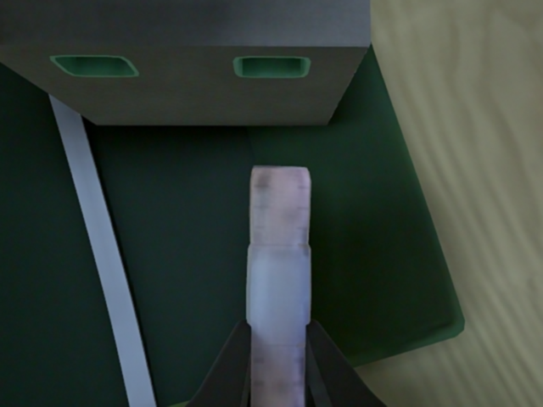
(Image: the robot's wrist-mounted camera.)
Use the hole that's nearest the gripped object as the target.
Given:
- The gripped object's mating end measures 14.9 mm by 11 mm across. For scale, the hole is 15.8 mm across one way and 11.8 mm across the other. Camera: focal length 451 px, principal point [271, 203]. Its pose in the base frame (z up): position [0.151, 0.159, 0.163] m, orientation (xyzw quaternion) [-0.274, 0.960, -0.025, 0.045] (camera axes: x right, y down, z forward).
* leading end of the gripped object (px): [279, 167]
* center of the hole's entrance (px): [271, 67]
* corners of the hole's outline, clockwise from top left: [236, 57], [307, 57], [303, 76], [239, 76]
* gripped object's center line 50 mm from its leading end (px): [276, 375]
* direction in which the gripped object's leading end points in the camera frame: [0.02, -0.99, 0.14]
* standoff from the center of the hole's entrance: 22.2 mm
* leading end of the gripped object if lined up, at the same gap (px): [271, 161]
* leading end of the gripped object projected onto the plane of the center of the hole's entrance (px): [279, 81]

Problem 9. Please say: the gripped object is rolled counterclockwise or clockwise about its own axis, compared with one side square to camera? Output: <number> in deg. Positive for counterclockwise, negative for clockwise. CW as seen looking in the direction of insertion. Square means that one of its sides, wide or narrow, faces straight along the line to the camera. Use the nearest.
-6

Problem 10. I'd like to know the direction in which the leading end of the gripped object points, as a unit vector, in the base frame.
[0.52, -0.85, -0.07]

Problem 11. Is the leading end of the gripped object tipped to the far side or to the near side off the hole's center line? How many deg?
far side, 4°

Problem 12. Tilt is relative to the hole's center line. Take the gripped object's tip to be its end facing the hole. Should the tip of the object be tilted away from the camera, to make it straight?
No

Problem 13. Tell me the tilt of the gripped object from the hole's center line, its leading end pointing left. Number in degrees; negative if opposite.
-1

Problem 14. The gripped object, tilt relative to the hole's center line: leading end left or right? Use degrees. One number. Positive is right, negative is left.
1

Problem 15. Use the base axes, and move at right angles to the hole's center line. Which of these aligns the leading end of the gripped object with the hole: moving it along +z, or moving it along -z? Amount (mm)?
+z, 9.6 mm

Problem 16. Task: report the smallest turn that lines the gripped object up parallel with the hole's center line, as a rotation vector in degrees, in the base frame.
[-3, -2, 1]

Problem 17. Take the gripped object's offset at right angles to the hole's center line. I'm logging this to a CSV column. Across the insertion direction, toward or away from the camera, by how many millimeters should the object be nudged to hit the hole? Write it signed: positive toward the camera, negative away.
9.5

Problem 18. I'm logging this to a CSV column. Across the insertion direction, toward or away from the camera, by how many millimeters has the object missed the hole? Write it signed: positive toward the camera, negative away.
-9.5

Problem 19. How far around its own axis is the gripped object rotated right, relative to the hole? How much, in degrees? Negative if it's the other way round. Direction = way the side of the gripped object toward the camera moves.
4
